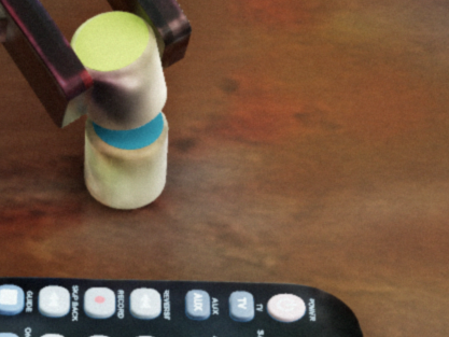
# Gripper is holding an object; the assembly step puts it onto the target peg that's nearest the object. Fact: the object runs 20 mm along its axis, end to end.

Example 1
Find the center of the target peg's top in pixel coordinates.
(126, 124)
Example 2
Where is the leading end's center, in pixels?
(125, 99)
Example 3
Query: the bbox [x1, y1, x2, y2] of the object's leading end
[83, 66, 167, 132]
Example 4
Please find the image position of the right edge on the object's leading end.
(167, 96)
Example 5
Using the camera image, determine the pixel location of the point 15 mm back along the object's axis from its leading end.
(114, 55)
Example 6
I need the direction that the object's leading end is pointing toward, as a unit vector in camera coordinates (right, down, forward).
[0.14, 0.58, 0.80]
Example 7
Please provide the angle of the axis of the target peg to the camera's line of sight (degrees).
41 deg
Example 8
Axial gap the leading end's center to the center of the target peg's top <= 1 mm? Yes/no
no
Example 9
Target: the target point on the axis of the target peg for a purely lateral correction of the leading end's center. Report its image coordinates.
(127, 105)
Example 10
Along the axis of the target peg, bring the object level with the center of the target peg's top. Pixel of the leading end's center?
(124, 119)
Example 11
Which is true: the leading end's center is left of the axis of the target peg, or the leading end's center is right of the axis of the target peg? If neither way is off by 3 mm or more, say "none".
none
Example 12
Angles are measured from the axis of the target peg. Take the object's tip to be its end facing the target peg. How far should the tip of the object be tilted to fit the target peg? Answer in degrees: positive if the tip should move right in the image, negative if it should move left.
-10°
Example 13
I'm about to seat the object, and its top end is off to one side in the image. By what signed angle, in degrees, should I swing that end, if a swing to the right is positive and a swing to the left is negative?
10°
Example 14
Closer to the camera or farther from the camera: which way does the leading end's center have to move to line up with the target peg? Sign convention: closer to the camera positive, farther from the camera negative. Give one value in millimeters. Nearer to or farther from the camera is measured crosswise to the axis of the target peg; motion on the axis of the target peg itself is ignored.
1.6
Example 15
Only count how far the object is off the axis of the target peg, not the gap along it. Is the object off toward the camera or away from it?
away
